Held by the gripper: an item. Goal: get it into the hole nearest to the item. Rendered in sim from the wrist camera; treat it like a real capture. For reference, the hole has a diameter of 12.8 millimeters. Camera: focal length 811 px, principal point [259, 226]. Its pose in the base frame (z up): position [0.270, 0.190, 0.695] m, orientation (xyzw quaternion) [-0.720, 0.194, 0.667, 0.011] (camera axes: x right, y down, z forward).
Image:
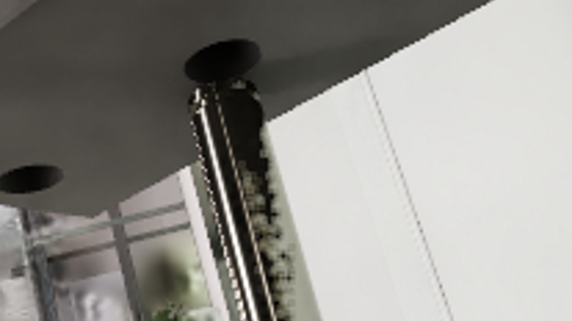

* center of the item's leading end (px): [221, 94]
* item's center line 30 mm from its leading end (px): [266, 262]
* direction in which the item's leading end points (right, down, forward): [-0.25, -0.92, 0.30]
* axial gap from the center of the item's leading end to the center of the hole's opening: 1.5 mm
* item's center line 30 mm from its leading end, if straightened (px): [269, 263]
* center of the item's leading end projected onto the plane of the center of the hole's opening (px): [219, 87]

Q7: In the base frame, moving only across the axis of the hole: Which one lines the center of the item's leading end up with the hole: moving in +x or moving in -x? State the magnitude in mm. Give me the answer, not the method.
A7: +x, 8.3 mm

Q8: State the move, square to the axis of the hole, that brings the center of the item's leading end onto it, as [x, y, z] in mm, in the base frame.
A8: [8.3, 0.0, -0.8]

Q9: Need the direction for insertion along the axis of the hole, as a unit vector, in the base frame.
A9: [0.00, 1.00, 0.00]

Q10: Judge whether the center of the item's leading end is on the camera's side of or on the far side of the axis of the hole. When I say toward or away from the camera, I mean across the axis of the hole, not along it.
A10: far side

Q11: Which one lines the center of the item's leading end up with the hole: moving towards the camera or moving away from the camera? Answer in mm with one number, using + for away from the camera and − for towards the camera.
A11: -8.1
